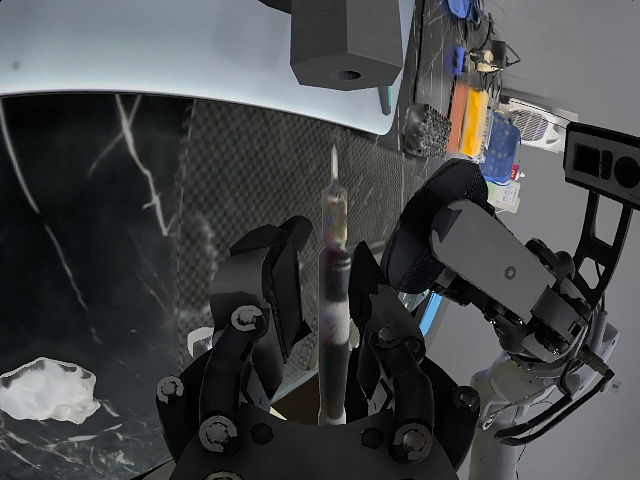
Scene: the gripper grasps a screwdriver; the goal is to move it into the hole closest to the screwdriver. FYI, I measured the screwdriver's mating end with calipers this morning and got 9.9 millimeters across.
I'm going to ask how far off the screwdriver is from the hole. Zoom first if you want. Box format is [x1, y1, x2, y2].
[230, 0, 470, 240]
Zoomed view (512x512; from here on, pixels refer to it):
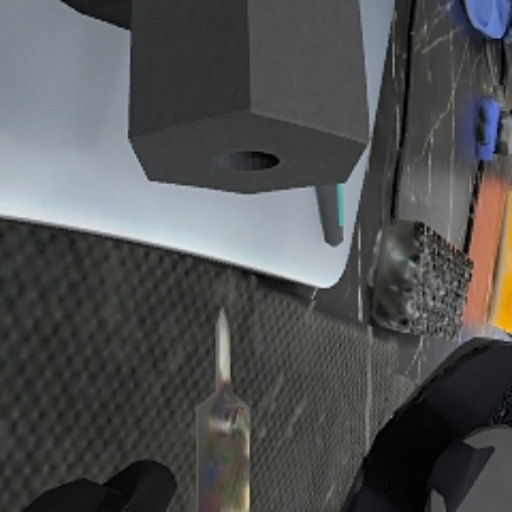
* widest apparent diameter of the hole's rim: 62 px
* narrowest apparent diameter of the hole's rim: 20 px

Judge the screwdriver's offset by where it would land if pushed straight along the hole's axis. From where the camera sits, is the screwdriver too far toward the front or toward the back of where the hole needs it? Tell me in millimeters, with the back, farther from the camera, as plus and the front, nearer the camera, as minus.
+4.8 mm

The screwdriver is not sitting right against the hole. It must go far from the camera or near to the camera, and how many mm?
Near to the camera, by 4.8 mm.
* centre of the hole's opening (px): (248, 161)
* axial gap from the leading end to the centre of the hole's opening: 26.9 mm
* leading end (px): (222, 306)

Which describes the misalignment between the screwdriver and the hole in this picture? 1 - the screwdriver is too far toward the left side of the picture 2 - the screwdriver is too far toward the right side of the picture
1

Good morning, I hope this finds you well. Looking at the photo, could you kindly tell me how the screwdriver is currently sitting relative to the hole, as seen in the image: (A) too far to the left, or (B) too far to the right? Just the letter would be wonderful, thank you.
A
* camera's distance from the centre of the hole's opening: 11.8 cm
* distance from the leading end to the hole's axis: 6.8 mm
